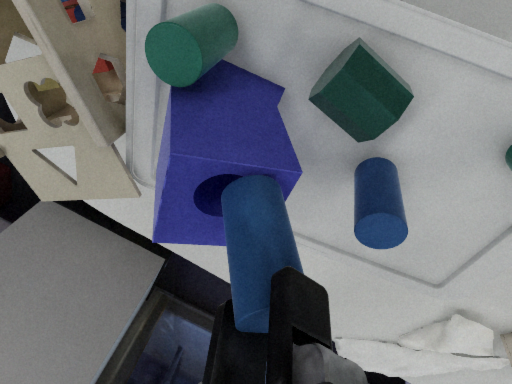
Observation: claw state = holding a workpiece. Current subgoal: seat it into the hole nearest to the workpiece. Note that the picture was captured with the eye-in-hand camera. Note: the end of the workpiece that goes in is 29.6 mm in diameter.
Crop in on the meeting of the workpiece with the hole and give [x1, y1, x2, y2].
[110, 150, 290, 330]
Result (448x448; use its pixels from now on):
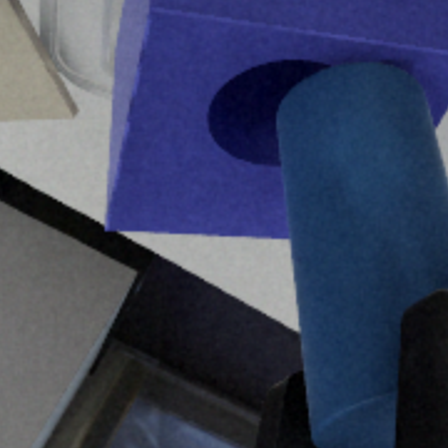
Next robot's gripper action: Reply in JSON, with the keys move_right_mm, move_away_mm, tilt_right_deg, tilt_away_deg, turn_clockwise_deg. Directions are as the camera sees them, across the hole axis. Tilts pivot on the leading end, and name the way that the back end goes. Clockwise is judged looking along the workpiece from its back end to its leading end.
{"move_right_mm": -12.5, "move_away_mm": 0.0, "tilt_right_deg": 1, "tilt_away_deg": -4, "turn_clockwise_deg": 0}
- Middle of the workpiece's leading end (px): (351, 111)
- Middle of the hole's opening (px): (287, 116)
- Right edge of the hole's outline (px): (364, 102)
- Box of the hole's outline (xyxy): [207, 60, 364, 165]
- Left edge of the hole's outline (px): (209, 130)
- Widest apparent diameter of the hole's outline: 158 px
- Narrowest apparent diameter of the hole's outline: 105 px
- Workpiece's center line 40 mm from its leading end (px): (388, 301)
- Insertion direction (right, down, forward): [-0.17, -0.73, 0.66]
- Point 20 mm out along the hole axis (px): (299, 199)
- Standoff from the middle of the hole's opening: 1.6 mm
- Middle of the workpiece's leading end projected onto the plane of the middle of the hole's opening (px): (350, 105)
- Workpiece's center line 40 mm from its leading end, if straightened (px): (391, 293)
